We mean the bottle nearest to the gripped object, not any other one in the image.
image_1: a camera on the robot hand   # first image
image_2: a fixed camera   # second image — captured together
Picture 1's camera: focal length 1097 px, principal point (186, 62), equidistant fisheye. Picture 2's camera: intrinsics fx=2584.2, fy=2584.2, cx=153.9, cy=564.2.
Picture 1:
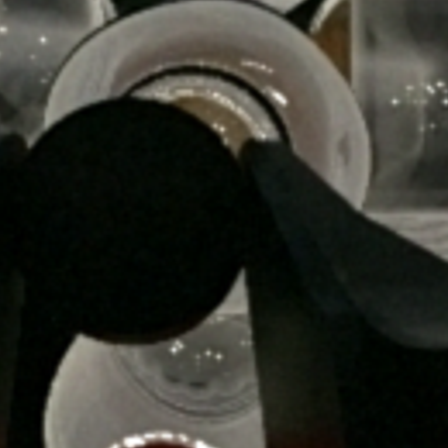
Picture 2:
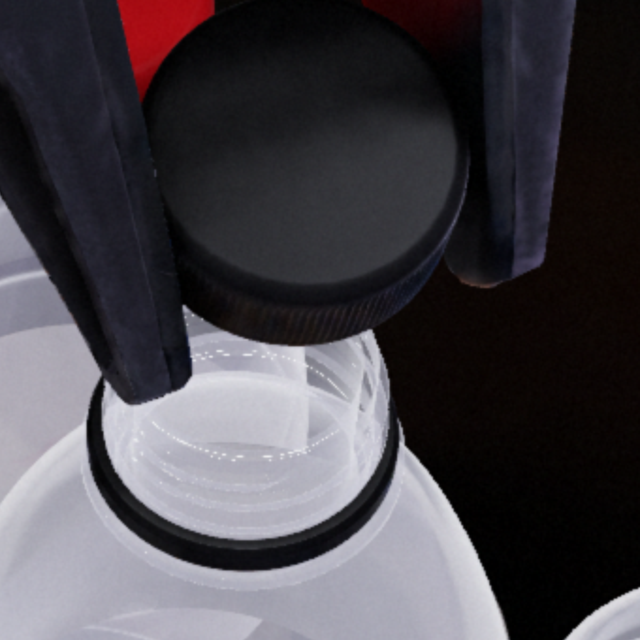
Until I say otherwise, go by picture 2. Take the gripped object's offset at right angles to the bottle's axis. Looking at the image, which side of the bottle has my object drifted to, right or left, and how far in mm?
Right, 2.6 mm
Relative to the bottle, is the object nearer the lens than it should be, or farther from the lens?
Farther
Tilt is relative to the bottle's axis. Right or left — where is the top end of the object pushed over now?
It is pushed over to the right.
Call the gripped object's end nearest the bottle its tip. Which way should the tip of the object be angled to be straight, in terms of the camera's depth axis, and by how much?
Toward the camera, 19°
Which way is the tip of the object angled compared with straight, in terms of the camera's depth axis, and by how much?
Away from the camera, 19°
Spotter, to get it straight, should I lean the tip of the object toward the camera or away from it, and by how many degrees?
Toward the camera, 19°
